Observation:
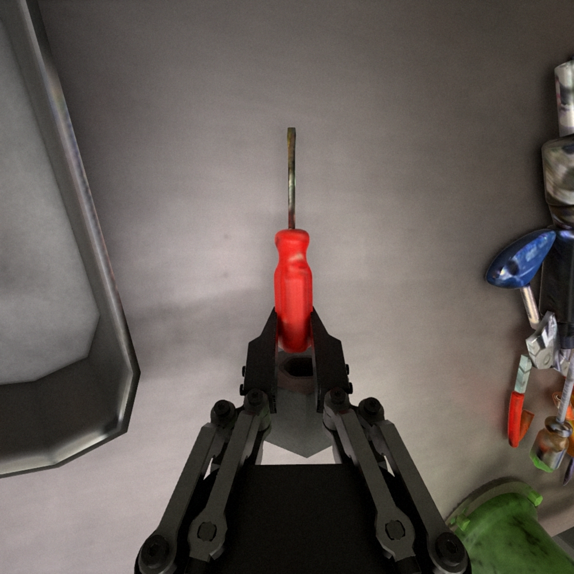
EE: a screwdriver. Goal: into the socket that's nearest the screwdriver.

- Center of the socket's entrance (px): (302, 366)
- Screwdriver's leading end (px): (294, 348)
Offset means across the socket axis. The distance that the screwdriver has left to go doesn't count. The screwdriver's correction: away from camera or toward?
Toward the camera.
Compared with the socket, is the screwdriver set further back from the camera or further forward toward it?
Further back
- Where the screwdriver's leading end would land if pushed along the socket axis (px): (295, 361)
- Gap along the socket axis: 8 mm
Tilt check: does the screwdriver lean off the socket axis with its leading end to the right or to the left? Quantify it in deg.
0 degrees
